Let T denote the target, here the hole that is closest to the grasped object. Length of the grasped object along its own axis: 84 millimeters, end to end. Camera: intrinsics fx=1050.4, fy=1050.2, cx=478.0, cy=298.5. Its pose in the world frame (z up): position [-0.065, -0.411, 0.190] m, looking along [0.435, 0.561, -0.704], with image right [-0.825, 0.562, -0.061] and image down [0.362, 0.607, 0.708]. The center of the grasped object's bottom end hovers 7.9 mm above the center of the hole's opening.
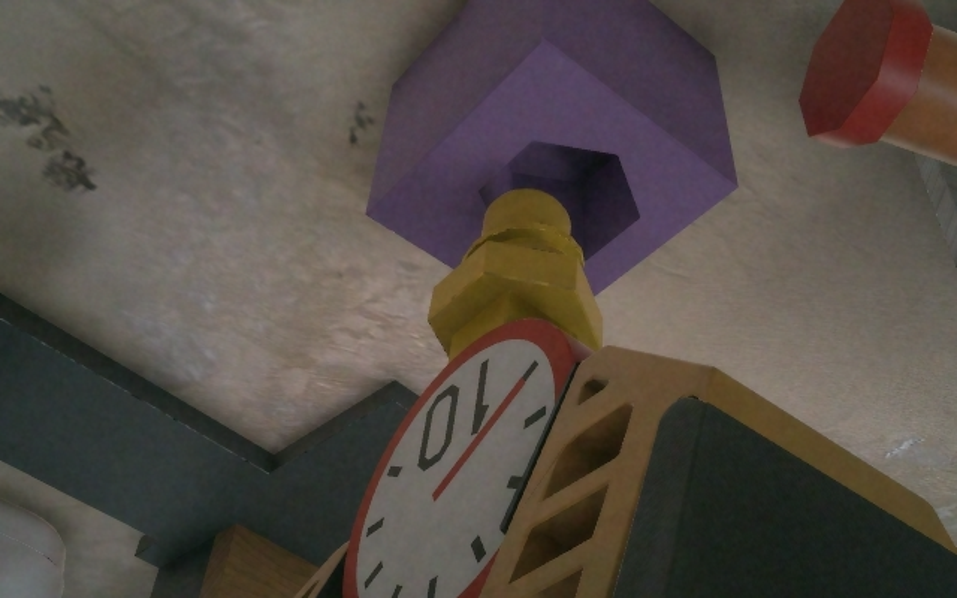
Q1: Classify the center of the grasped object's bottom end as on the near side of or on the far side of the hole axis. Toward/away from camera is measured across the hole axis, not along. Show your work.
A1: Leading end at (527, 217), hole at (559, 204)
Gap along the axis ≈ 7.9 mm
Pushed straight in, it lands at (529, 188)
Its miss has a component of 14.8 px to the near side
Scale that way ≈ 4.3 px/mm
Offset = 14.8 / 4.3 = 3.4 mm
Final answer: Near side
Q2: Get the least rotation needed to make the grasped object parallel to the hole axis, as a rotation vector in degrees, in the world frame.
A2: [-3, -1, 0]
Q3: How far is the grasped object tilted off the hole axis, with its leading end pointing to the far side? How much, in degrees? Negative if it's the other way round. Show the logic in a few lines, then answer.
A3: If it were straight, the grasped object would be seen about 41° from end-on
It's seen about 39° from end-on
Its rear end leans 41 - 39 = 2° to the near side, so its leading end points to the far side
Final answer: 2
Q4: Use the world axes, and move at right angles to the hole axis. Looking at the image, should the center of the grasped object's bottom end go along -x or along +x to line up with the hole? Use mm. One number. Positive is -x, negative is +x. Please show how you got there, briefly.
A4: Move right ≈ 5.6 mm, along [-0.84, 0.54, 0.00]
Move to the far side ≈ 3.4 mm, along [0.54, 0.84, 0.00]
x: 5.6 × -0.84 + 3.4 × 0.54 = -2.9 mm
Final answer: 2.9
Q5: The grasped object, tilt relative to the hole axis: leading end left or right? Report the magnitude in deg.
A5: Right, 2 degrees
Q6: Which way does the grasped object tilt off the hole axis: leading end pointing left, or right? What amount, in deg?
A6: Right, 2 degrees
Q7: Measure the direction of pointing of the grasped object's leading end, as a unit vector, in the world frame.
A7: [-0.02, 0.04, -1.00]
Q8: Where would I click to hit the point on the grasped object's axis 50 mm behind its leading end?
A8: (502, 444)
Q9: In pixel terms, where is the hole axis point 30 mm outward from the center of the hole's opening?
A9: (558, 324)
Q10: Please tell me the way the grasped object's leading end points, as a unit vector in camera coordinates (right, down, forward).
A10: [0.10, -0.69, 0.72]
